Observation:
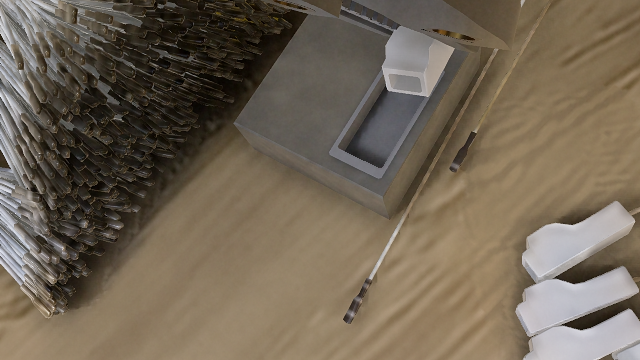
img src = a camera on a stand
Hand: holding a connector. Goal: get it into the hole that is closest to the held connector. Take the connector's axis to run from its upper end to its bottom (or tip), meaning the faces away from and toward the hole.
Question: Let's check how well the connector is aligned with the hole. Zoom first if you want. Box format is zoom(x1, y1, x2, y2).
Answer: zoom(340, 0, 630, 290)
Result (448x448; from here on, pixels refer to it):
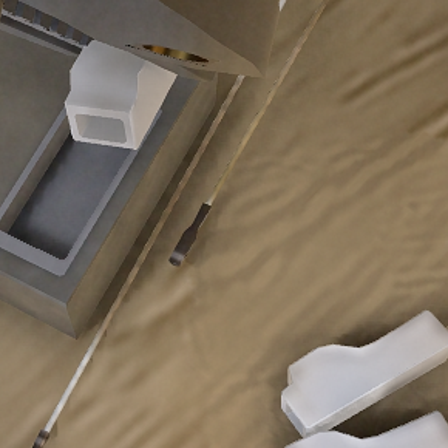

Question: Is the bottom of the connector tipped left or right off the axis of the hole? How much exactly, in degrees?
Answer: right, 2.4 degrees

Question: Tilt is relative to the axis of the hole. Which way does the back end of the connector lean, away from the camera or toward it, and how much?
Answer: Away from the camera, 17.6 degrees.

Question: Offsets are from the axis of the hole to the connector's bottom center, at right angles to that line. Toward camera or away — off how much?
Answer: 1.5 mm toward the camera.

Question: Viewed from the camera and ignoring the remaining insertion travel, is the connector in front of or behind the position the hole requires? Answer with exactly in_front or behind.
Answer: in_front

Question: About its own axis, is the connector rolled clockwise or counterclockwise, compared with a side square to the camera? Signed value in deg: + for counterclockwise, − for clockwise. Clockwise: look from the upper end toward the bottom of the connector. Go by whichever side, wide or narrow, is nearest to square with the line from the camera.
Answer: -26.1

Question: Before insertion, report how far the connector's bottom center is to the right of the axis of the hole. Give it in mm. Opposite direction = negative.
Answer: 12.4

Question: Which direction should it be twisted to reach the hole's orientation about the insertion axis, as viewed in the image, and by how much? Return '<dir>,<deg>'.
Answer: clockwise,8.3

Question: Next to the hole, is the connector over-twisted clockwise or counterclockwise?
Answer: counterclockwise

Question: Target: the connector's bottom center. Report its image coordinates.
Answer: x=139, y=84

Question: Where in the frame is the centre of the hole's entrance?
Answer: x=72, y=173

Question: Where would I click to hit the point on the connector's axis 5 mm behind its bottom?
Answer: x=135, y=57

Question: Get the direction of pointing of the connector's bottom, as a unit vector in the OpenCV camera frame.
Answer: [0.27, 0.62, 0.74]

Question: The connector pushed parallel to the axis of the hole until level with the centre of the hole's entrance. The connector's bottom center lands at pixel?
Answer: x=143, y=169

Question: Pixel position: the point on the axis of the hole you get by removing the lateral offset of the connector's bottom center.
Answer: x=54, y=91
